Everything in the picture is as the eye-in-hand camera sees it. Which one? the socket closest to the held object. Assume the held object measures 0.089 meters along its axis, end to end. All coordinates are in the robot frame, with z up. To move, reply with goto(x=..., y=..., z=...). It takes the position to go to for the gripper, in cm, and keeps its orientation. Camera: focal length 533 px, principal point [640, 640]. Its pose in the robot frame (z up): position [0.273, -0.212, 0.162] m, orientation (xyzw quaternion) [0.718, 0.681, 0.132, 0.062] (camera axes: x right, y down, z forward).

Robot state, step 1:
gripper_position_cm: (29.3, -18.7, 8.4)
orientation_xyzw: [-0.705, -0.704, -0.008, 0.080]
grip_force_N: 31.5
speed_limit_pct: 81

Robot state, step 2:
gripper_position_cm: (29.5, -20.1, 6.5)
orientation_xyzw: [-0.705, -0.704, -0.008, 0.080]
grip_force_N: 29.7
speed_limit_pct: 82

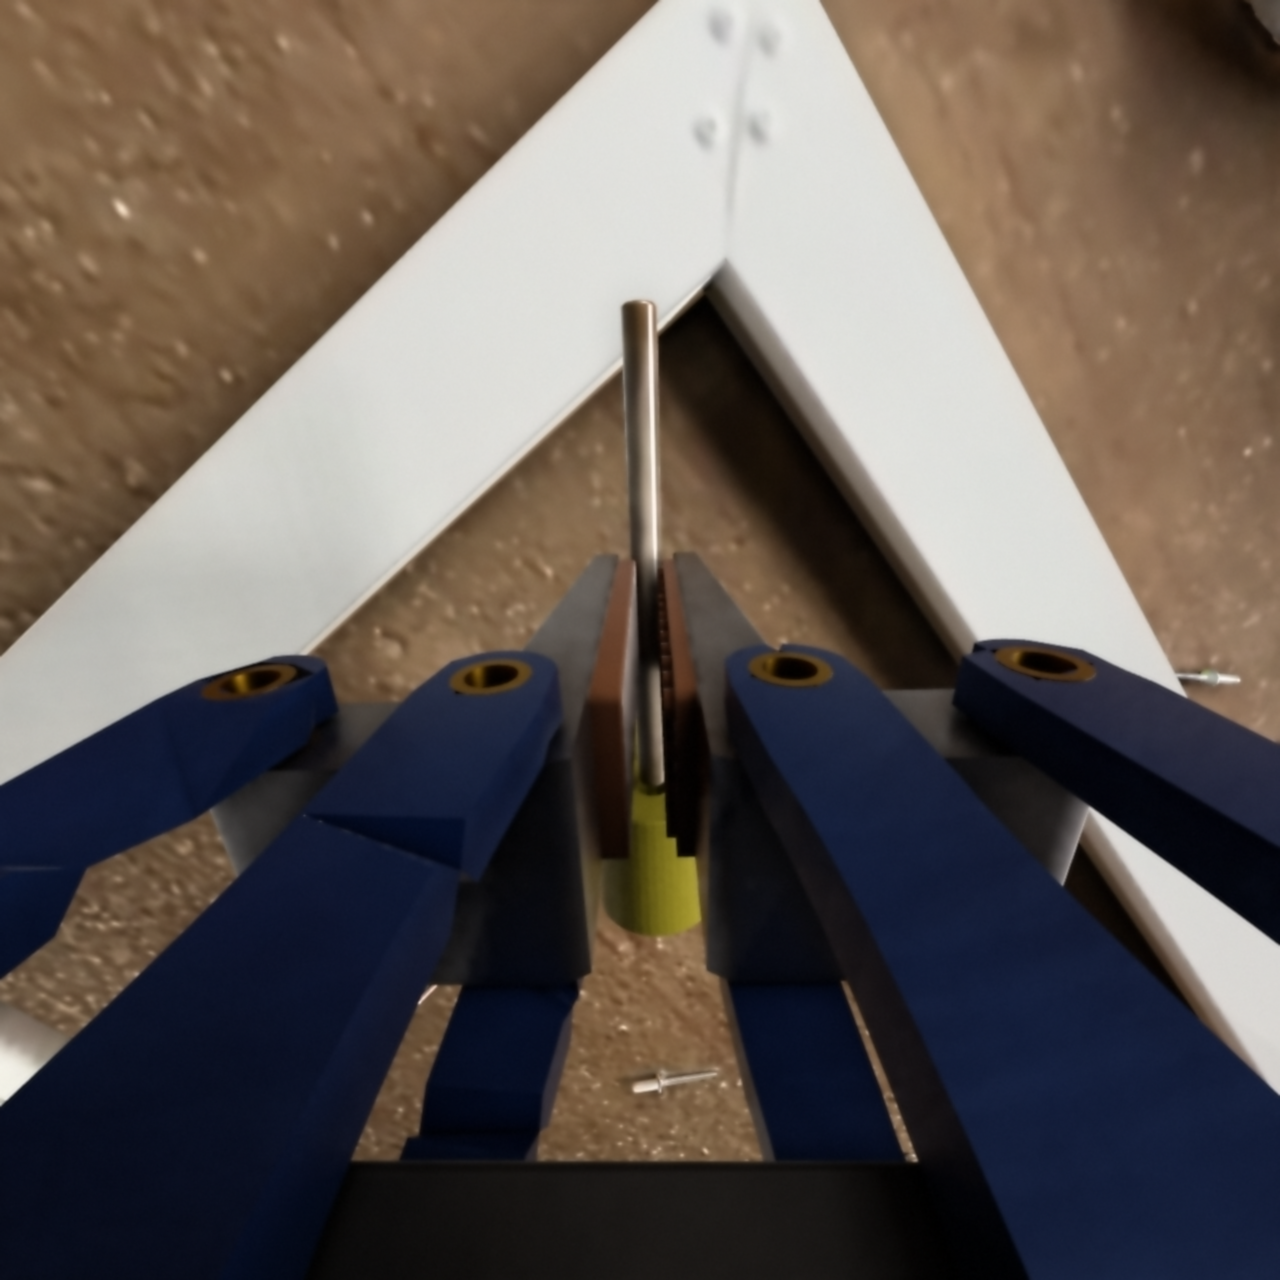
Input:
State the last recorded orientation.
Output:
[-0.705, -0.704, -0.008, 0.080]
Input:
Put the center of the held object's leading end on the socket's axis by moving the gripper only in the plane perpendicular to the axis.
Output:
goto(x=29.5, y=-20.1, z=6.5)
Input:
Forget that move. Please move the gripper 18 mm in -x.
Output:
goto(x=27.7, y=-20.1, z=6.5)
